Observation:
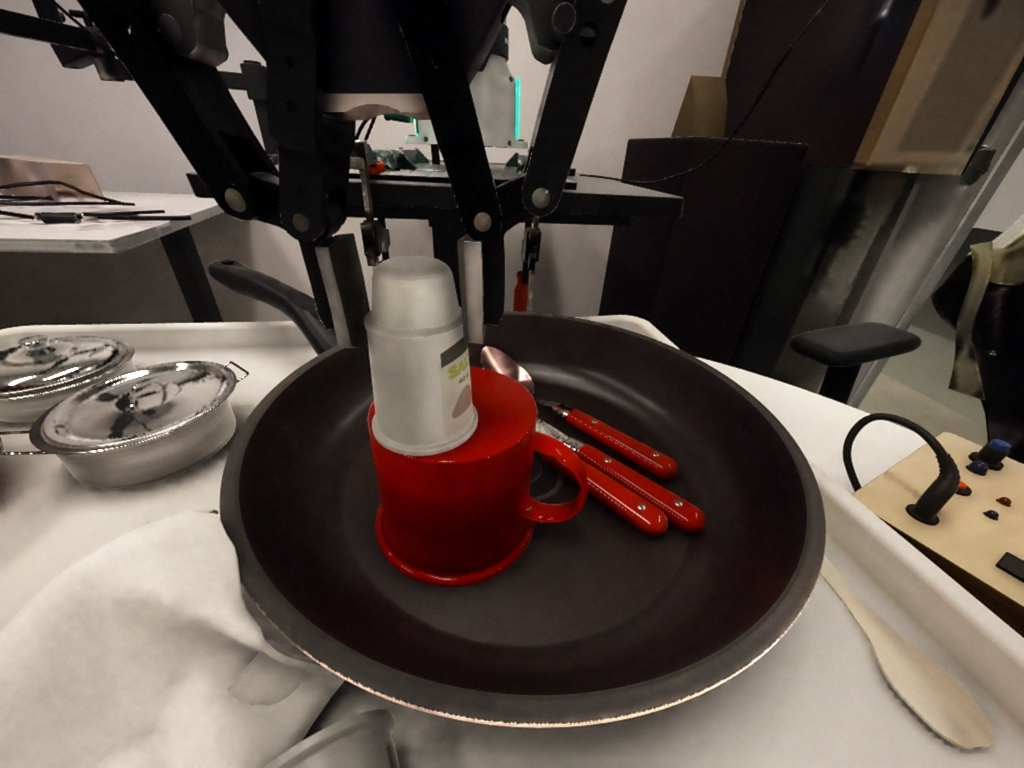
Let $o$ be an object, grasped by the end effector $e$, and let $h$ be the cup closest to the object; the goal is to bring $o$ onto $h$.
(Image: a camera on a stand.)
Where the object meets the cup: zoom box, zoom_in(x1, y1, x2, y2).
zoom_in(220, 240, 650, 670)
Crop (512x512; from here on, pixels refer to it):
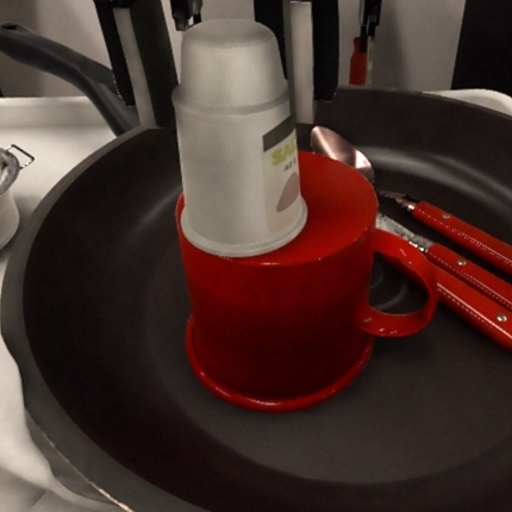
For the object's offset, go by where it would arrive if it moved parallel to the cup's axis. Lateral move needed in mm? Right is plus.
13.6 mm
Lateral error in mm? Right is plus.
-13.6 mm
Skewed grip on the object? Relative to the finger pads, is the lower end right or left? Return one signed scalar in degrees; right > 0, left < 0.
-2.9
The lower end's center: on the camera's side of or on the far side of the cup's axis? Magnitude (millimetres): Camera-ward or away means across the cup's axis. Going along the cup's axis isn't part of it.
11.9 mm to the camera's side
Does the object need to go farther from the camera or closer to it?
Farther from the camera, by 11.9 mm.
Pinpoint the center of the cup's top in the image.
(279,196)
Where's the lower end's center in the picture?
(245,216)
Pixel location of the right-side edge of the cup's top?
(375,190)
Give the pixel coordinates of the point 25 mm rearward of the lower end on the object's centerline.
(240,159)
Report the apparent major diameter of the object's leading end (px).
125
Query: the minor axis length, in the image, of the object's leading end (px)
74
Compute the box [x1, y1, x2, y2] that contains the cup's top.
[175, 149, 378, 265]
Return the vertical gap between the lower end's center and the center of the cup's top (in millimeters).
0.4
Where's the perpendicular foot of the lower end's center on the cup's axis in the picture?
(279,195)
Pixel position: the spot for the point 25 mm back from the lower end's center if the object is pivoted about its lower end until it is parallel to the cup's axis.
(240,159)
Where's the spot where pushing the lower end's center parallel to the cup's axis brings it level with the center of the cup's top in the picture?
(245,216)
